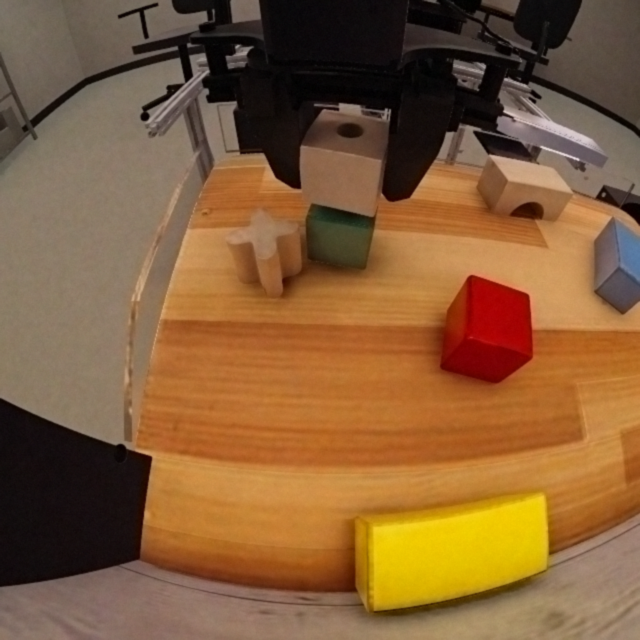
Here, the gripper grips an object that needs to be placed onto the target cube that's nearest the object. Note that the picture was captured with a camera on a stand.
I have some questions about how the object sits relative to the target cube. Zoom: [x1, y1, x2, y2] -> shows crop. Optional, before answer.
[220, 80, 400, 260]
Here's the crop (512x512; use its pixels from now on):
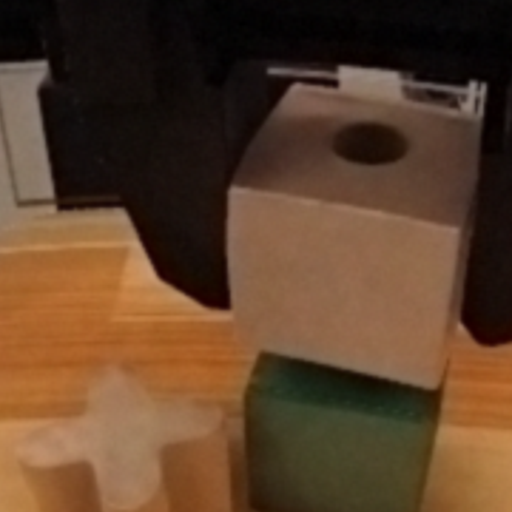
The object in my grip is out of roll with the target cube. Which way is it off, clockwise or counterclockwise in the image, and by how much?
Clockwise, by 6°.
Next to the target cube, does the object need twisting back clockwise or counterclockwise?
counterclockwise
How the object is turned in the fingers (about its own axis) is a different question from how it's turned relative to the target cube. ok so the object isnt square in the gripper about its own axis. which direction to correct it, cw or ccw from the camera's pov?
ccw
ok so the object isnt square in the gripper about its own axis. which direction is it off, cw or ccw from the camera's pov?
cw
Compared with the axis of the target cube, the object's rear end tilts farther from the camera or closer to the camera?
Closer
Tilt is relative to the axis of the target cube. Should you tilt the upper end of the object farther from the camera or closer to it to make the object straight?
farther
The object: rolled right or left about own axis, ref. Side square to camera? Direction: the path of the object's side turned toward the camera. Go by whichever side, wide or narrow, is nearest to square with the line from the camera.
Left
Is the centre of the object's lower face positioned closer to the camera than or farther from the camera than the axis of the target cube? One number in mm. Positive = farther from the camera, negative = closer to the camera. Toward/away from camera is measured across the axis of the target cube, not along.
0.8
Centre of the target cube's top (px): (355, 343)
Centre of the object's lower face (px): (360, 304)
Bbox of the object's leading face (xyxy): [233, 232, 476, 394]
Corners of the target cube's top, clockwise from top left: (286, 279), (456, 306), (437, 421), (242, 389)
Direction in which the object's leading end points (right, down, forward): [0.03, 0.41, 0.91]
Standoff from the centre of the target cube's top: 7.1 mm
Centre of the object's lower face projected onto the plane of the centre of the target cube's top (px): (357, 340)
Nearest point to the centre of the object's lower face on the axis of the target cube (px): (358, 307)
